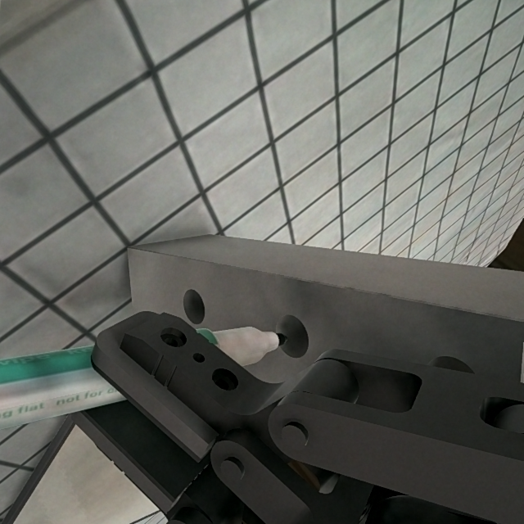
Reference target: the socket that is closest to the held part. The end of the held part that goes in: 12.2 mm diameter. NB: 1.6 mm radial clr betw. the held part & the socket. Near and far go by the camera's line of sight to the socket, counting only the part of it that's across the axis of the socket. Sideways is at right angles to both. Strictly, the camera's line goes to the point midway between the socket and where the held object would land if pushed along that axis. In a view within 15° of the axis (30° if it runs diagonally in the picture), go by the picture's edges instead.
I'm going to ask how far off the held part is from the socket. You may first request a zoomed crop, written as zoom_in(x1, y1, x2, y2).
zoom_in(190, 300, 330, 440)
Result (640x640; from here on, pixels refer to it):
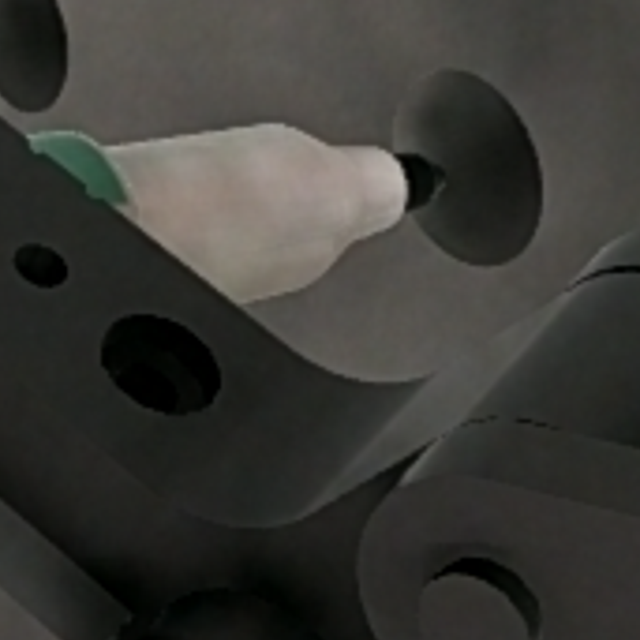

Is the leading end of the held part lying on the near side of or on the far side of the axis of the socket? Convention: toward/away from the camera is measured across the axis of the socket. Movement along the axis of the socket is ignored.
far side

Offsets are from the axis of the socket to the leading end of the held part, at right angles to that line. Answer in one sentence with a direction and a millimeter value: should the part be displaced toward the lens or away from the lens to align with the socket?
It should be displaced 2.3 mm toward the lens.

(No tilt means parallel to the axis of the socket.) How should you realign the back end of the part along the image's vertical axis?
Tilt it down

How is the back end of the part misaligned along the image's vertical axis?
Tilted up
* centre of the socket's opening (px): (464, 168)
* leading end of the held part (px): (441, 175)
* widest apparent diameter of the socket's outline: 206 px
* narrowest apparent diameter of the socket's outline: 140 px
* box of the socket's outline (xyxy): [391, 69, 542, 266]
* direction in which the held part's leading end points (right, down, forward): [0.73, -0.03, 0.68]

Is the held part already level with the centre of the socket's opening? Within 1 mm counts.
yes
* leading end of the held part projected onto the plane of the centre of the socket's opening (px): (444, 173)
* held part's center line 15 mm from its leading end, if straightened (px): (300, 230)
